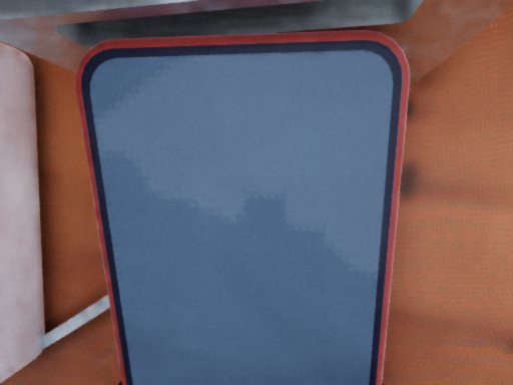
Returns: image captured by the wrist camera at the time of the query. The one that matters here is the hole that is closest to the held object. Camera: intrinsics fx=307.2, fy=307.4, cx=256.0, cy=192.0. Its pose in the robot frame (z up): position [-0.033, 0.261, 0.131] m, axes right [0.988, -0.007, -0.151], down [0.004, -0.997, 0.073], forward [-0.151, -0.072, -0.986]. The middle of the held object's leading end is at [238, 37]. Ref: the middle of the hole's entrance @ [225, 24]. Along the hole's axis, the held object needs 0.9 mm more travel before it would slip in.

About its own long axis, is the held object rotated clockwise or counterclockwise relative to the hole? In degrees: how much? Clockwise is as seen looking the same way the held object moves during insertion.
Clockwise, 6.7°

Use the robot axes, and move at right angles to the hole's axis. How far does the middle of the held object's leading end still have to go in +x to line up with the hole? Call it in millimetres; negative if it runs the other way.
-2

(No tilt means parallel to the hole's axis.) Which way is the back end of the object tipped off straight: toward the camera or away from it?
The back end is tipped away from the camera.

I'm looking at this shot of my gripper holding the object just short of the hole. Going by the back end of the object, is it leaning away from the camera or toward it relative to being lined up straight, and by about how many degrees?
Away from the camera, 9.8°

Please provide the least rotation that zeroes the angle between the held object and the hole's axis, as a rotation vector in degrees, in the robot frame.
[-10, 0, 1]

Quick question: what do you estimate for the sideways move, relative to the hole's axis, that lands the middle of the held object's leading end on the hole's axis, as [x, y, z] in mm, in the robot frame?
[-1.8, 0.0, 5.0]

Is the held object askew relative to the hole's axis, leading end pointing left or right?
Left

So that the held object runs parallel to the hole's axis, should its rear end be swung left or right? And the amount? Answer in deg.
Left, 1.7°

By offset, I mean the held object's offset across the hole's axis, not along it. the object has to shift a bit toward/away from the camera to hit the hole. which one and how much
toward, 4 mm

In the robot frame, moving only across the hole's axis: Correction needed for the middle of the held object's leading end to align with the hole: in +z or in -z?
+z

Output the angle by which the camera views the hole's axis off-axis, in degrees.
65.5°

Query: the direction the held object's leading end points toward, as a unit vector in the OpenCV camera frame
[-0.02, -0.97, -0.24]

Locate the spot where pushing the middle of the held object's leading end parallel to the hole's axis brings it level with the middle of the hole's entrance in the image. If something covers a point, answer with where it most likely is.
[238, 33]
